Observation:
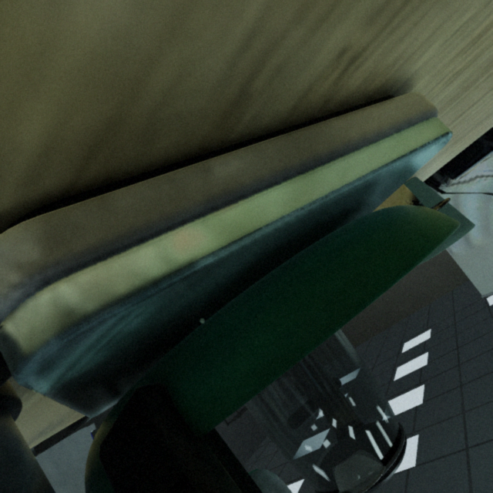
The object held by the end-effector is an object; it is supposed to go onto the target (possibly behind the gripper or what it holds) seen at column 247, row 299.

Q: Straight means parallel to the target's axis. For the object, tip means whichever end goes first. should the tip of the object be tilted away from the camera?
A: no

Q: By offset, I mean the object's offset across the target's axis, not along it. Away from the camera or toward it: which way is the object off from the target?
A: away

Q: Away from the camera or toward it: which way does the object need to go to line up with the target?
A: toward

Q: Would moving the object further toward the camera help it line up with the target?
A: Yes
